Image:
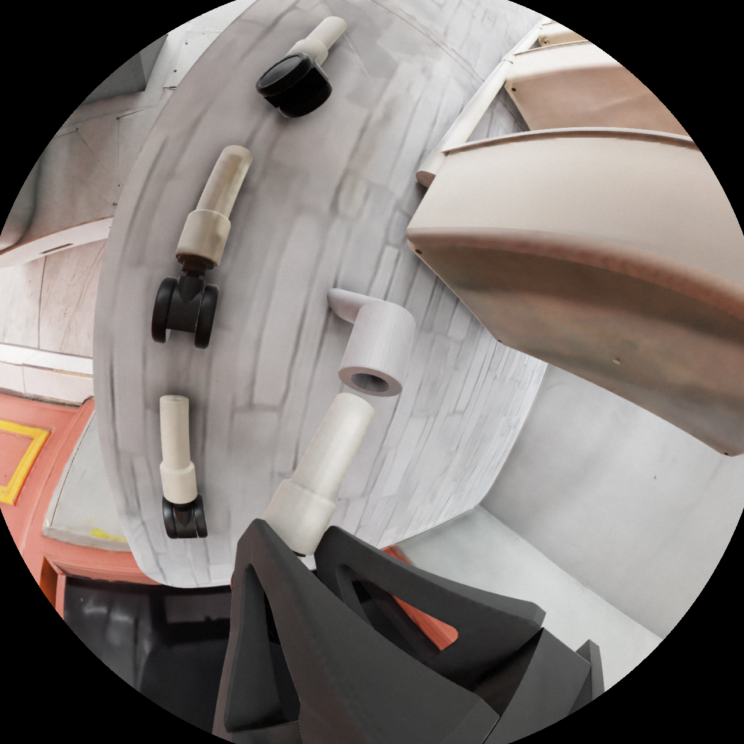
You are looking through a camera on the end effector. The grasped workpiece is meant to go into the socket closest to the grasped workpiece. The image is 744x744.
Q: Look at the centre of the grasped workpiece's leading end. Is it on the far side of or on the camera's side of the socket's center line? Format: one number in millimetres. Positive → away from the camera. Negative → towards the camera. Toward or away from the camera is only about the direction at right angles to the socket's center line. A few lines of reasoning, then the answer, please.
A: Leading end at (356, 404), socket at (369, 383)
Gap along the axis ≈ 11.7 mm
Pushed straight in, it lands at (363, 377)
Its miss has a component of 4.3 px towards the camera
Scale that way ≈ 1.0 px/mm
Offset = 4.3 / 1.0 = 4.3 mm
Final answer: -4.3
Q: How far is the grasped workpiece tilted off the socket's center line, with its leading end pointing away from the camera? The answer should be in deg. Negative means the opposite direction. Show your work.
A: If it were straight, the grasped workpiece would be seen about 72° from end-on
It's seen about 68° from end-on
Its rear end leans 72 - 68 = 4° towards the camera, so its leading end points away from the camera
Final answer: 4
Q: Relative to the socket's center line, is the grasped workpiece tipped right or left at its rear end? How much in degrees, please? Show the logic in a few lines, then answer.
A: Leading end at (356, 404)
50 mm back along its center line: (292, 526)
If it were straight, that would be at (319, 535)
The difference has a component of 28.0 px left
At about 2.99 px/mm, that's 28.0 / 2.99 = 9.4 mm
Its rear end leans asin(9.4 / 50) = 11° that way, so its leading end points right
Final answer: 11 degrees left
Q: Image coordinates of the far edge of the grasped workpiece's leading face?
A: (354, 411)
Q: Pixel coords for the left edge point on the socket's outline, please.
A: (350, 377)
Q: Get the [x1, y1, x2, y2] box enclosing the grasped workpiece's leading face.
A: [337, 391, 375, 415]
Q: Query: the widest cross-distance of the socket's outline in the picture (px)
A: 40
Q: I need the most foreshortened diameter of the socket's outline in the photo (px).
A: 16
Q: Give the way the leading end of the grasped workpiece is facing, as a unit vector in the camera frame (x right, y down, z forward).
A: [0.40, -0.77, 0.50]
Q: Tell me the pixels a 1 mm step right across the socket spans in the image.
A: 2.5
